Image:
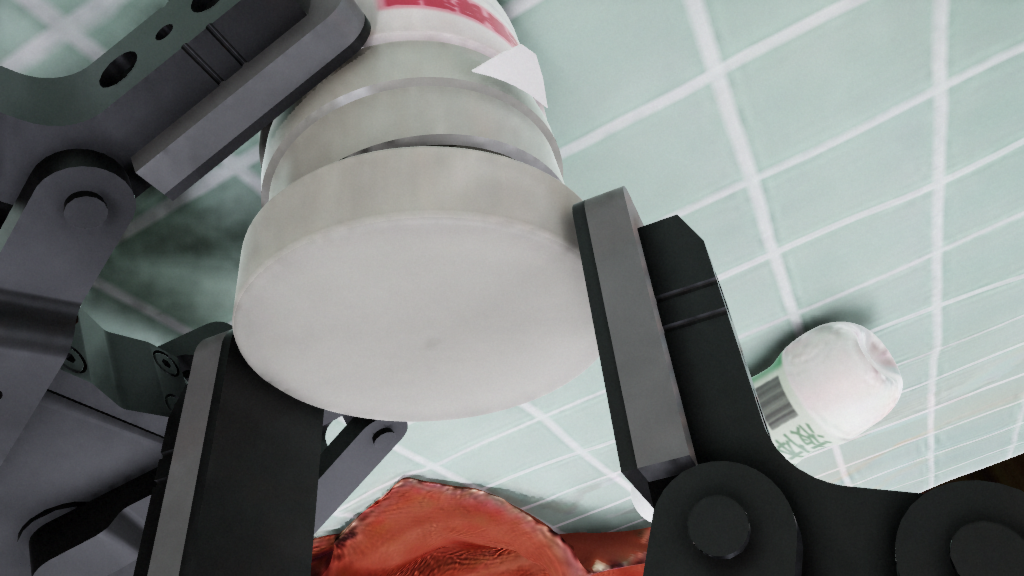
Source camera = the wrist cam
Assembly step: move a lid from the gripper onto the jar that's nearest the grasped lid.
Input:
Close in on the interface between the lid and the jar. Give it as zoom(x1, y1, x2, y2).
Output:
zoom(190, 0, 750, 560)
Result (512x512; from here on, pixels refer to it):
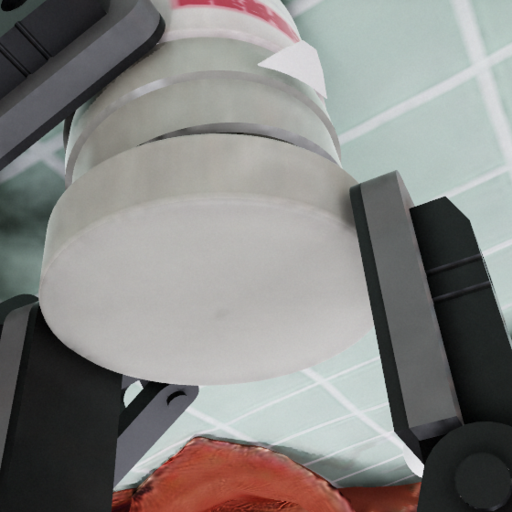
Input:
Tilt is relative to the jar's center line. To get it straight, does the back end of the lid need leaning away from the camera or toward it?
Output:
Toward the camera
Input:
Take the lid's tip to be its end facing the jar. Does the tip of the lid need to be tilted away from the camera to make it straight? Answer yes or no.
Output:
yes
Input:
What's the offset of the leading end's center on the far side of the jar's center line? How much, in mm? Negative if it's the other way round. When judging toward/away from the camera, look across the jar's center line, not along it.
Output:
0.6
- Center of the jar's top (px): x=218, y=230
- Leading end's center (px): x=218, y=252
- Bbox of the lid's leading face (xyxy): [47, 132, 379, 333]
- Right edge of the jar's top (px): x=352, y=205
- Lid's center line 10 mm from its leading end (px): x=220, y=304
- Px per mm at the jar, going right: 6.0
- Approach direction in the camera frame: [-0.21, -0.78, 0.59]
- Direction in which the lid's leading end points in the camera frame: [-0.10, -0.81, 0.58]
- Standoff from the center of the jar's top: 4.1 mm
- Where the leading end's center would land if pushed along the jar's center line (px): x=215, y=233
